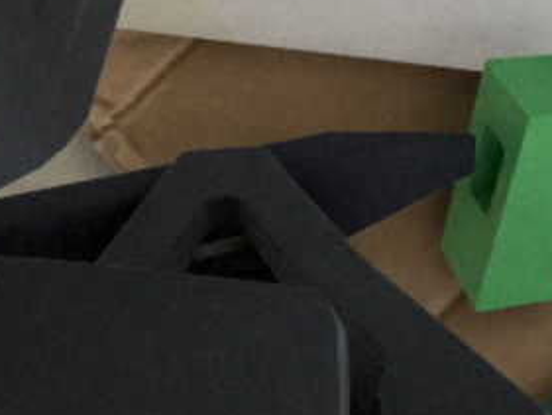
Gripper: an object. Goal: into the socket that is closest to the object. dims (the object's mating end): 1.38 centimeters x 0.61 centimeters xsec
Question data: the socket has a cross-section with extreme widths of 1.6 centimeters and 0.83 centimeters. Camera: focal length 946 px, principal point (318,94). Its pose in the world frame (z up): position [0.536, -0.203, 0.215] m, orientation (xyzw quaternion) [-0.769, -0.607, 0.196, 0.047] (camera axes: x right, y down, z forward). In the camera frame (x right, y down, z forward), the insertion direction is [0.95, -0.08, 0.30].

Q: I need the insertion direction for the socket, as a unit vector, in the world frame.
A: [0.00, 0.88, -0.48]
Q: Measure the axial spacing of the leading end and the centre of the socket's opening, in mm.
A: 2.7 mm
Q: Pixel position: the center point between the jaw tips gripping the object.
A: (227,202)
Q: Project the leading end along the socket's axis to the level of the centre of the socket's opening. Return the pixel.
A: (487,150)
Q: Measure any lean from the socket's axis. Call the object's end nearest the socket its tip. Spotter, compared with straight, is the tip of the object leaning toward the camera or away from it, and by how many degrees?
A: Toward the camera, 3.6°
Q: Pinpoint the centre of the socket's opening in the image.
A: (486,170)
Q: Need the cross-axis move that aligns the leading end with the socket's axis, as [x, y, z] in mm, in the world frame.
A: [2.9, -1.2, -2.2]
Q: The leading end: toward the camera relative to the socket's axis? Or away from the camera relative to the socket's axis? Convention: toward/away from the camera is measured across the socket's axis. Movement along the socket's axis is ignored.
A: toward
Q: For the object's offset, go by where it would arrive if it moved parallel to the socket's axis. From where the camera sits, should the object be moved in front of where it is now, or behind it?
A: behind
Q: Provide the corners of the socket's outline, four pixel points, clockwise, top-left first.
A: (485,121), (505,149), (486,217), (468,189)
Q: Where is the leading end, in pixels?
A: (474,152)
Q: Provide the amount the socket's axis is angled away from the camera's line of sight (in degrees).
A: 63.1°
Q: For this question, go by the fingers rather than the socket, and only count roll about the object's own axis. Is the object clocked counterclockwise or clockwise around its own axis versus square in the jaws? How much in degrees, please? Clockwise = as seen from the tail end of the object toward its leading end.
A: counterclockwise, 7.3°
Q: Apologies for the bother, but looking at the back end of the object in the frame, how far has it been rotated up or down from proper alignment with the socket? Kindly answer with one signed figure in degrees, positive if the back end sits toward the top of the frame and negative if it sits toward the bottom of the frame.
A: -7.1°
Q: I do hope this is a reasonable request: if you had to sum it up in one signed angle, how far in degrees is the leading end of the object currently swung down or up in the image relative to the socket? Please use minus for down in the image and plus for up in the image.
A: +7.1°
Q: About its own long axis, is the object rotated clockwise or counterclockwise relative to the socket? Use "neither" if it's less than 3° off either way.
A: counterclockwise
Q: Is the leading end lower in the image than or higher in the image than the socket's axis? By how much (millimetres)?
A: higher, 3.5 mm
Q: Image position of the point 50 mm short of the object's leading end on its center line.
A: (206,217)
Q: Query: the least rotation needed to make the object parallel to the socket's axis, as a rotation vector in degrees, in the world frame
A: [-5, -3, -5]
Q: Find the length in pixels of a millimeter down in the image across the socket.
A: 5.5
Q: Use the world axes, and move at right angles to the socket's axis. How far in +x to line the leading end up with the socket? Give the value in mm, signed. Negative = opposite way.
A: 2.9
